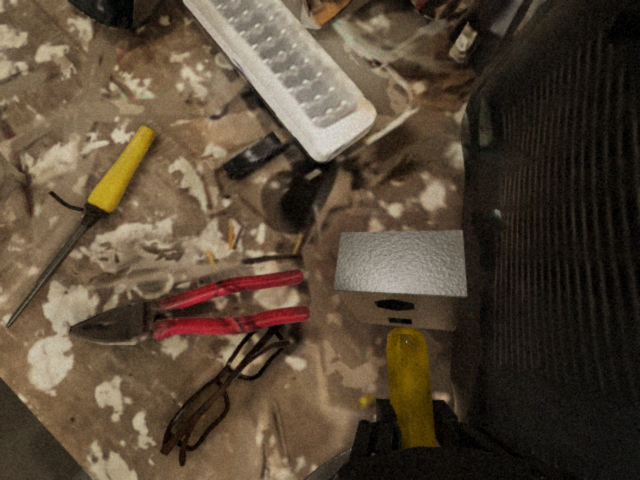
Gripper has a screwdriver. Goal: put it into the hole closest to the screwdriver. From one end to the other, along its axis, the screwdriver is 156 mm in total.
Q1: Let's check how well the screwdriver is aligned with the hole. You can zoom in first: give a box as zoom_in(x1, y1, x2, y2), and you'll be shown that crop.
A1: zoom_in(300, 240, 540, 480)
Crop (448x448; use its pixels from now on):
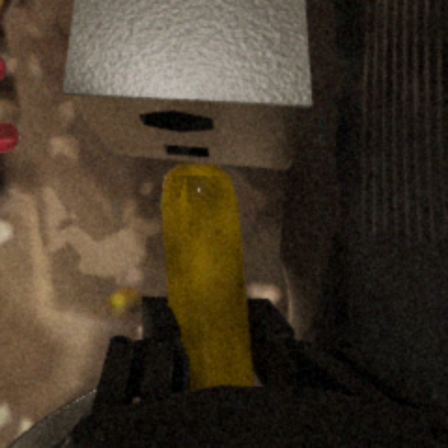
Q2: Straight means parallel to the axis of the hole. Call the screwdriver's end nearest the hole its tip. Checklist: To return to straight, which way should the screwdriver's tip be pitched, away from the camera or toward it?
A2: The tip should be pitched 10° away from the camera.
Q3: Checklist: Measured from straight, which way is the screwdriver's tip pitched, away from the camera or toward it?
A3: The tip is pitched 10° toward the camera.
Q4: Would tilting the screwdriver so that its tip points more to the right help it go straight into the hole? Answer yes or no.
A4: yes
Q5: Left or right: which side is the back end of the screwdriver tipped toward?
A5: Right
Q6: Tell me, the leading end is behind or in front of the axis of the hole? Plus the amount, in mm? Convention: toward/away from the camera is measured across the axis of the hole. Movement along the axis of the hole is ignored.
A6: Hard to tell from this view: somewhere between 2.0 mm in front and 9.0 mm behind. A closer look or another angle would help.
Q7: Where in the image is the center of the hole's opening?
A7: (176, 122)
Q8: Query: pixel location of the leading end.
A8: (197, 163)
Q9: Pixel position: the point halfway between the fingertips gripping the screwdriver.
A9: (205, 326)
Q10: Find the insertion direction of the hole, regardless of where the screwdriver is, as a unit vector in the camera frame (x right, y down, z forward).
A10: [0.15, -0.89, 0.43]
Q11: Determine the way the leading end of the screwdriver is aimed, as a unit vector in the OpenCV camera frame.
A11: [0.02, -0.95, 0.30]
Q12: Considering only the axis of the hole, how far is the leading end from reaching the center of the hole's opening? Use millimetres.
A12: 13.7 mm
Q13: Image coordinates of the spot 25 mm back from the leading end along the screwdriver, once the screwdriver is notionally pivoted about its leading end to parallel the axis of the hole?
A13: (195, 243)
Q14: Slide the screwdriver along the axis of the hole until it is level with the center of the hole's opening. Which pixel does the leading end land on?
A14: (198, 123)
